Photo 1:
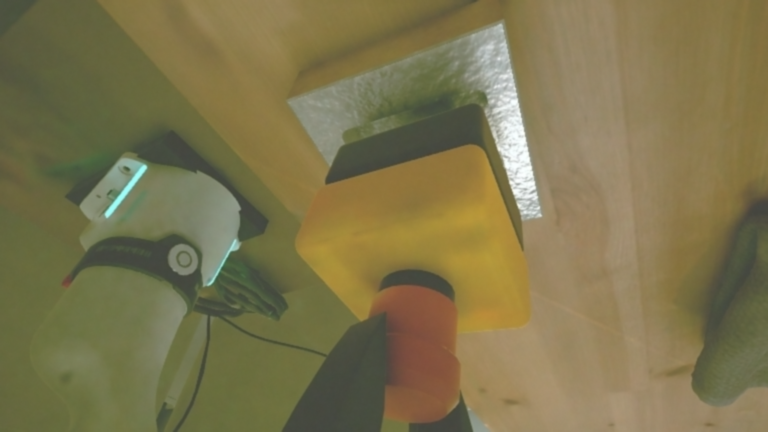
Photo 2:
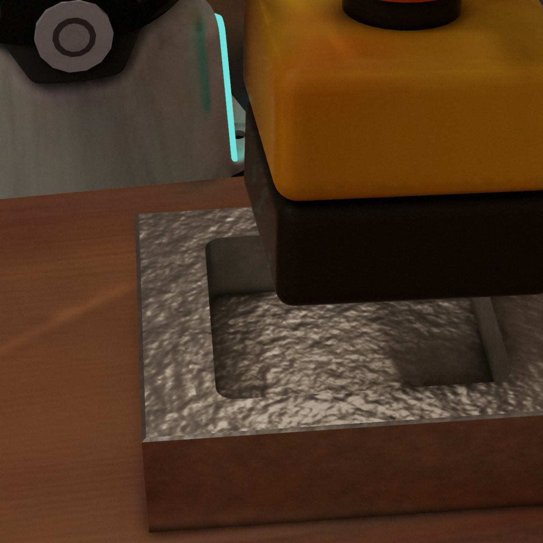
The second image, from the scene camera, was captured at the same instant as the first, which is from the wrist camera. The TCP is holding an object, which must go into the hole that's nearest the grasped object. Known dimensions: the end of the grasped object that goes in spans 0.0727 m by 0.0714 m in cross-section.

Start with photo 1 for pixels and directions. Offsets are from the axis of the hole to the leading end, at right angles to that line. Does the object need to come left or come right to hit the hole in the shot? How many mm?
Left, 0.8 mm
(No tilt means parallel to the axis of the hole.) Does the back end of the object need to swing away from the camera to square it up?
Yes
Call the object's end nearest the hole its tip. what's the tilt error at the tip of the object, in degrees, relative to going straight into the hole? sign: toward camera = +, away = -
-2°
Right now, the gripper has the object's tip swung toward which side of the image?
Right
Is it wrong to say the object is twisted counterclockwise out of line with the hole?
No
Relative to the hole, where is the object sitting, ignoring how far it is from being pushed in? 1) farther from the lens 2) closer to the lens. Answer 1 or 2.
2
